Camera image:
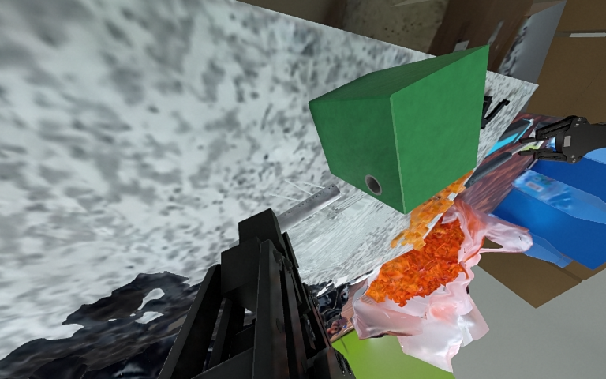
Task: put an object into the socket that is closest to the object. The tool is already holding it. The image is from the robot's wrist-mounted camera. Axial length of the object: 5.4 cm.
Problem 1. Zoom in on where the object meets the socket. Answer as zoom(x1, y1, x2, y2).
zoom(270, 120, 430, 280)
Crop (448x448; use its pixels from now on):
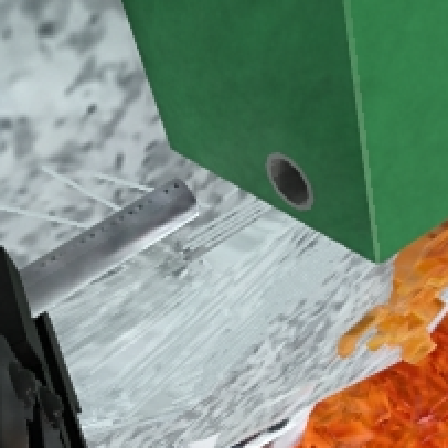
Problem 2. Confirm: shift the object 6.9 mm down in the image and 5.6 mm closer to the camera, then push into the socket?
Yes. It's already straight, so go ahead.
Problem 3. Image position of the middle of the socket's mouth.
(288, 181)
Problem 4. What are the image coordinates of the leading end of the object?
(185, 196)
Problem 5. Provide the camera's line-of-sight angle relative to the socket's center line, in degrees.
62°
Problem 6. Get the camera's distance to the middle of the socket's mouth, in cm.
9.6 cm
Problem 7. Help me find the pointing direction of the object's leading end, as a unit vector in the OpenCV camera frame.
[0.85, -0.49, 0.19]
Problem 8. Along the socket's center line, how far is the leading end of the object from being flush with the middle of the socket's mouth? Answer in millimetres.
14.8 mm
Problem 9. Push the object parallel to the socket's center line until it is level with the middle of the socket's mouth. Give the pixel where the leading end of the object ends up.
(253, 156)
